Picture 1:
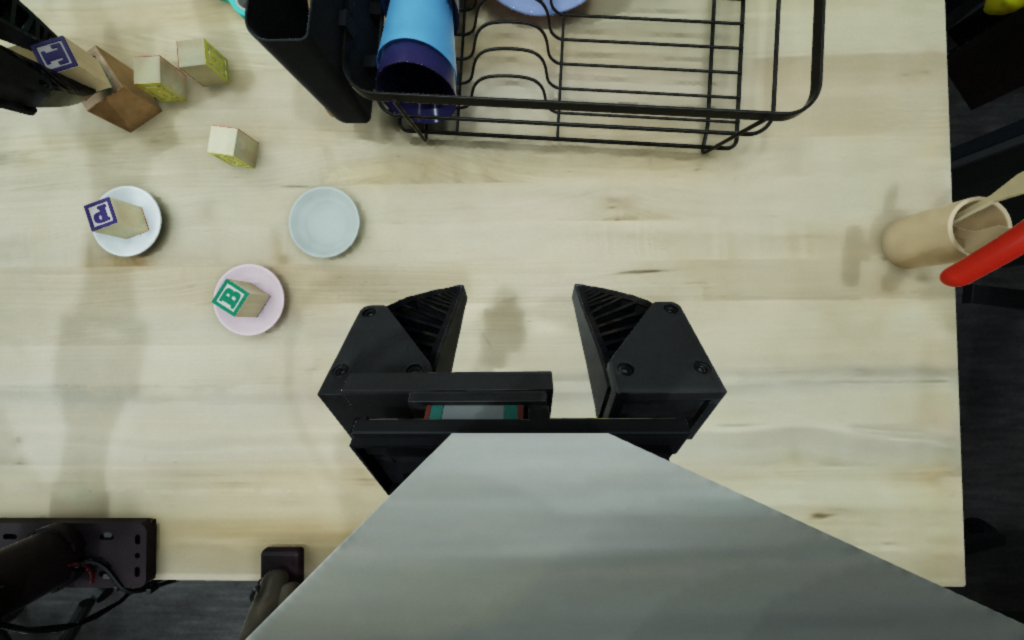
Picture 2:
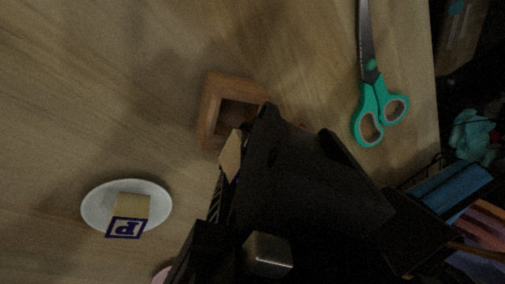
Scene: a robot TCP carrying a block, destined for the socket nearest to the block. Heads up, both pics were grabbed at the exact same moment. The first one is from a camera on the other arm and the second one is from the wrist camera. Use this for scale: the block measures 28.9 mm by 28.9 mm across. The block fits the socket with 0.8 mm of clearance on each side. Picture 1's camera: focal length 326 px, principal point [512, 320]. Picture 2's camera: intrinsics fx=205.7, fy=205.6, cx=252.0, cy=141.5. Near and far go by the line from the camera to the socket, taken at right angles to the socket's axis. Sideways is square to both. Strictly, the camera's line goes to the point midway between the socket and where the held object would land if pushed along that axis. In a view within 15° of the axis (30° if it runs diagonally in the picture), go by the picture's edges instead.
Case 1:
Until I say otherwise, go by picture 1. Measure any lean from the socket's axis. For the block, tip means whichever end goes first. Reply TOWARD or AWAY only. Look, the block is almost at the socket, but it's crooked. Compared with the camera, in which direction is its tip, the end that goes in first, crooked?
AWAY
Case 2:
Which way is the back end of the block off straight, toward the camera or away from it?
Toward the camera, by 8°.
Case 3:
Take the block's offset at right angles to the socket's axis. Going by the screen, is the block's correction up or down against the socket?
The correction is up on the screen.
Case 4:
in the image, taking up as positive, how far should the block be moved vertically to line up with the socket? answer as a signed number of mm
+2.4 mm
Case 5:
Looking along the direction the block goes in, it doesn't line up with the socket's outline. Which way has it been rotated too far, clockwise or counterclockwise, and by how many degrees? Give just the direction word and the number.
clockwise 10
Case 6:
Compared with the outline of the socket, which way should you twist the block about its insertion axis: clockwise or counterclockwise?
Twist it counterclockwise.
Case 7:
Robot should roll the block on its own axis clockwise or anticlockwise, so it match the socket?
anticlockwise
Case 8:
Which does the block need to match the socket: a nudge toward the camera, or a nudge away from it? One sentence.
It needs a nudge away from the camera.
